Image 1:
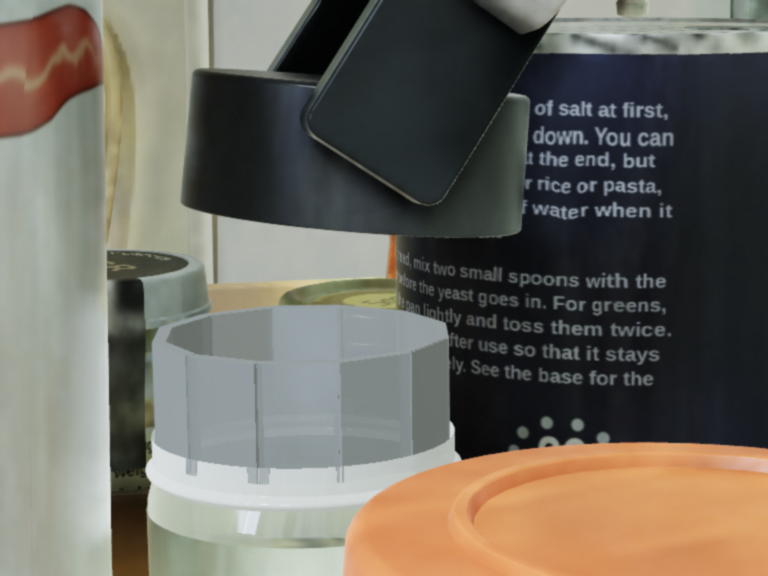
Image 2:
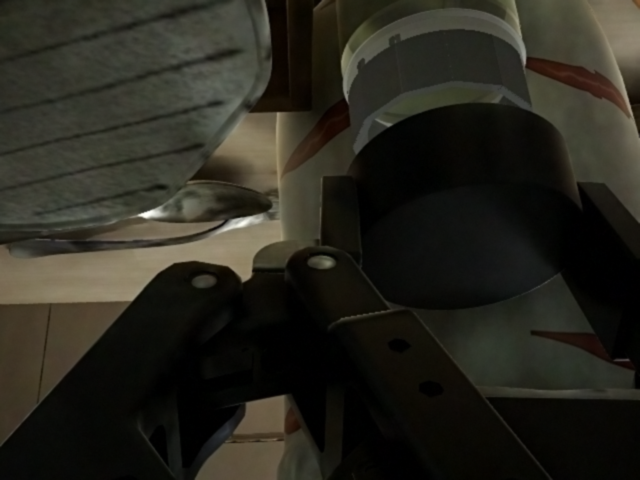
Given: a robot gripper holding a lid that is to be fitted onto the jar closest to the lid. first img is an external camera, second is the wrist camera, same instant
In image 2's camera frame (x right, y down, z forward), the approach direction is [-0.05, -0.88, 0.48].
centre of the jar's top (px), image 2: (444, 141)
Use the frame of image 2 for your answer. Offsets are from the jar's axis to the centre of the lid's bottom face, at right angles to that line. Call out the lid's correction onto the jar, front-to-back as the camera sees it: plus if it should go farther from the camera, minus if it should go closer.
+7.9 mm
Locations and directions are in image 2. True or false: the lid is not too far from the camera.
True
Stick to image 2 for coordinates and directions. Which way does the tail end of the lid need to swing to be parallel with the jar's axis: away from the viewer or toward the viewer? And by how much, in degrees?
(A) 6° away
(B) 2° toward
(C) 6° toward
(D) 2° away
A
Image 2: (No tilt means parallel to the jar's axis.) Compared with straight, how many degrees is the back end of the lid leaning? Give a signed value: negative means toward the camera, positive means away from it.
-6°
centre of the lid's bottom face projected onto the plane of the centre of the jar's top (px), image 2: (444, 121)
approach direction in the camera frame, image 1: [0.01, 0.99, 0.16]
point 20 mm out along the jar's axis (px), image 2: (455, 212)
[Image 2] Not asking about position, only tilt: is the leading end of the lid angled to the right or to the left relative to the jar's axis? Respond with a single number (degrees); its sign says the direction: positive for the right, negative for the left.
-1
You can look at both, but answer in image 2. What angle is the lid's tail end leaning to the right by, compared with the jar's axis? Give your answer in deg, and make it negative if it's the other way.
1
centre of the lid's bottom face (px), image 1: (350, 217)
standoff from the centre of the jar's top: 16.4 mm
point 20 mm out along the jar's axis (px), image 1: (298, 195)
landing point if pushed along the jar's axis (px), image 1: (351, 326)
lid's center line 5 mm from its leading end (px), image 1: (353, 183)
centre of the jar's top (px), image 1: (300, 330)
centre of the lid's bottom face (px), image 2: (454, 180)
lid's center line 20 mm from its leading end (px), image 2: (466, 255)
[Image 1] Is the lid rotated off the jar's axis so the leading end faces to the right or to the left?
left
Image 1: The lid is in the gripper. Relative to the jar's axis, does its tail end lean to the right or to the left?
right
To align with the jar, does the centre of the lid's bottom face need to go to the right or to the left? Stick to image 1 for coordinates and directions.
left
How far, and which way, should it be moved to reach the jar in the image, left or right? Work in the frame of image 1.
7.5 mm left
